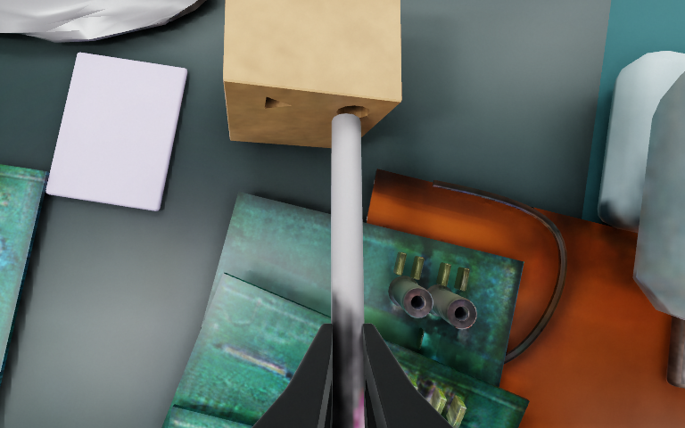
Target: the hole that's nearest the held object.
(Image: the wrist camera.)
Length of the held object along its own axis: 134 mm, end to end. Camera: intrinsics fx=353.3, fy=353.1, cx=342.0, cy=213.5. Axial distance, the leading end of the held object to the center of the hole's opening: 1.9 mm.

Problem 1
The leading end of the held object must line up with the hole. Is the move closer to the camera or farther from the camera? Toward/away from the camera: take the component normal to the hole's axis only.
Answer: closer
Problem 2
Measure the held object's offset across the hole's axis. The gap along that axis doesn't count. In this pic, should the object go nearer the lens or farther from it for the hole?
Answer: Nearer
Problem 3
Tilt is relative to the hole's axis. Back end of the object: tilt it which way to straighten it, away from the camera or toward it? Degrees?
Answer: Away from the camera, 8.6°
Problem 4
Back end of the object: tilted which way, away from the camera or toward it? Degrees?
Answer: Toward the camera, 8.6°
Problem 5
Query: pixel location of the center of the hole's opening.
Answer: (353, 112)
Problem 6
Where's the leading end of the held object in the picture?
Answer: (346, 119)
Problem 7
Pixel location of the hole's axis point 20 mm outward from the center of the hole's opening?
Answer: (353, 170)
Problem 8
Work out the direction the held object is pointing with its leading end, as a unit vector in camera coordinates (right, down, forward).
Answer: [0.00, -0.97, 0.23]
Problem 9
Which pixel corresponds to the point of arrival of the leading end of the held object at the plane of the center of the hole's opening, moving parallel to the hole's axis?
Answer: (346, 114)
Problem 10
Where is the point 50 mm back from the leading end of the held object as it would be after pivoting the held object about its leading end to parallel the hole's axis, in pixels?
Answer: (346, 266)
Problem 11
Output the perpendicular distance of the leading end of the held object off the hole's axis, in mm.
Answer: 3.1 mm
